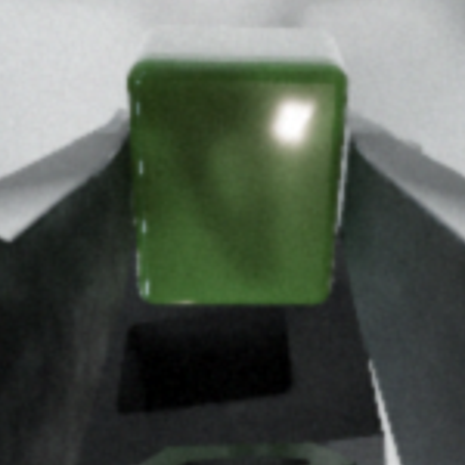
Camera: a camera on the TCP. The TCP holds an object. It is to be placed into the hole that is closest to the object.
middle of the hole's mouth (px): x=205, y=356
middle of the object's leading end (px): x=236, y=273
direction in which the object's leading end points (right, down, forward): [-0.04, 0.90, 0.43]
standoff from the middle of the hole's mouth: 22 mm
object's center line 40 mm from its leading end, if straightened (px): x=196, y=84
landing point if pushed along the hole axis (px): x=252, y=350
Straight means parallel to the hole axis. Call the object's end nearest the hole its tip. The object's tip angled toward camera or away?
toward
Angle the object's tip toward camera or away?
away
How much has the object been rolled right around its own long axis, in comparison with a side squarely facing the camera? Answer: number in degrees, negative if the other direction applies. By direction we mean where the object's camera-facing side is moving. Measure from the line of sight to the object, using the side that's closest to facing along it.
0
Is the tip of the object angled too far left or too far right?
Too far left
